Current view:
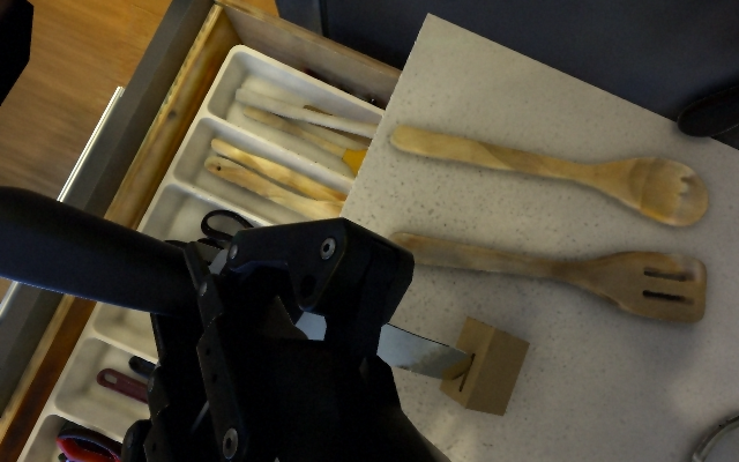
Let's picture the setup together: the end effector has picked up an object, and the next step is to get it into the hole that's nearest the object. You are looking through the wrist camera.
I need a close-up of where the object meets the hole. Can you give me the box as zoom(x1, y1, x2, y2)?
zoom(370, 290, 500, 420)
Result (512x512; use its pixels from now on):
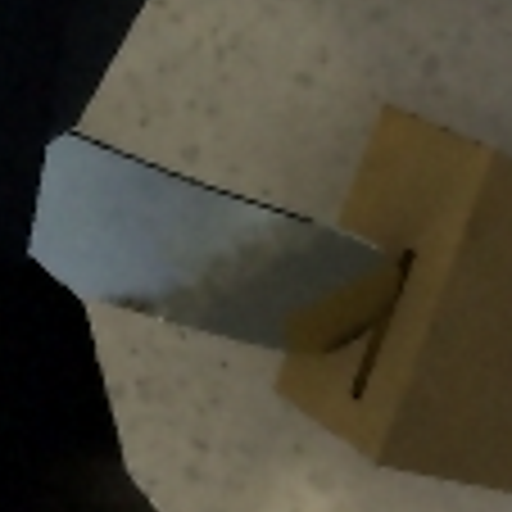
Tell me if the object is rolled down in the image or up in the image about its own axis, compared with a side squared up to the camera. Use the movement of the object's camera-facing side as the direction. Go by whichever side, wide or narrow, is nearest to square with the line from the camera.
down
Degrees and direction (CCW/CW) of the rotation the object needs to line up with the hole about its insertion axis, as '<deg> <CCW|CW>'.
21.1 CCW
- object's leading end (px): [382, 313]
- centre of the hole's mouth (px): [382, 323]
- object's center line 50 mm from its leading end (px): [200, 260]
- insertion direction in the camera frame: [0.76, 0.39, 0.53]
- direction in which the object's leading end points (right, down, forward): [0.76, 0.38, 0.52]
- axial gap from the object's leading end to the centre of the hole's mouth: 0.2 mm
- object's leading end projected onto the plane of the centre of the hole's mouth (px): [383, 313]
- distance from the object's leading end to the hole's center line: 1.7 mm
